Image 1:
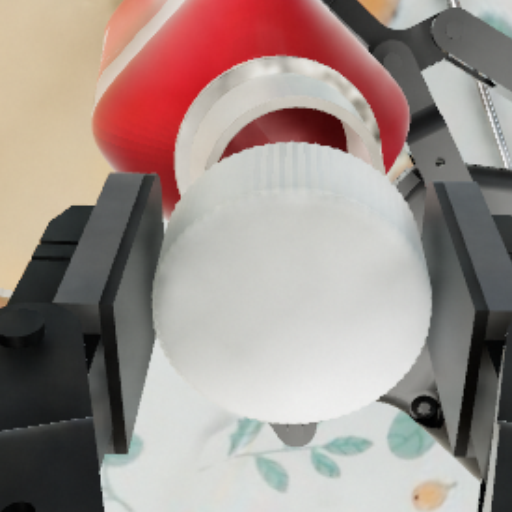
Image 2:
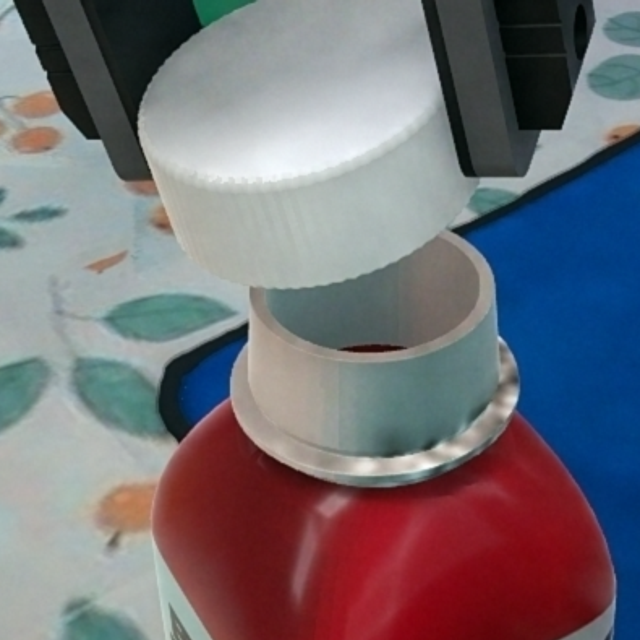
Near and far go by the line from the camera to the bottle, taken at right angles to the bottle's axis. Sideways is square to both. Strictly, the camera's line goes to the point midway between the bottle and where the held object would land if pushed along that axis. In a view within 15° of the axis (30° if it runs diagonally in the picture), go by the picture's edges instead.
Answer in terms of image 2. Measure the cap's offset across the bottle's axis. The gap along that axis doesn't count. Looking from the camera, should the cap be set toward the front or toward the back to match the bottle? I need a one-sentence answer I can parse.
It should be set toward the back.

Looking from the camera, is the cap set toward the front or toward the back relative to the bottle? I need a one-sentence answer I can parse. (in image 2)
It is set toward the front.

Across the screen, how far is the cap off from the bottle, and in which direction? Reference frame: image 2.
5.4 mm to the left

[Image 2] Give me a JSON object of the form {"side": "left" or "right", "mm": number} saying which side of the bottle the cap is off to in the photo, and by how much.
{"side": "left", "mm": 5.4}

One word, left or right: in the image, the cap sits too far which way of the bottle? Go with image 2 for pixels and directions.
left

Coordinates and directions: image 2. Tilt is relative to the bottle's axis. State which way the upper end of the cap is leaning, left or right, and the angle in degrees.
Left, 12 degrees

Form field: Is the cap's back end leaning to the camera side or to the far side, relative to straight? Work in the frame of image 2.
The back end leans 4° to the camera side.
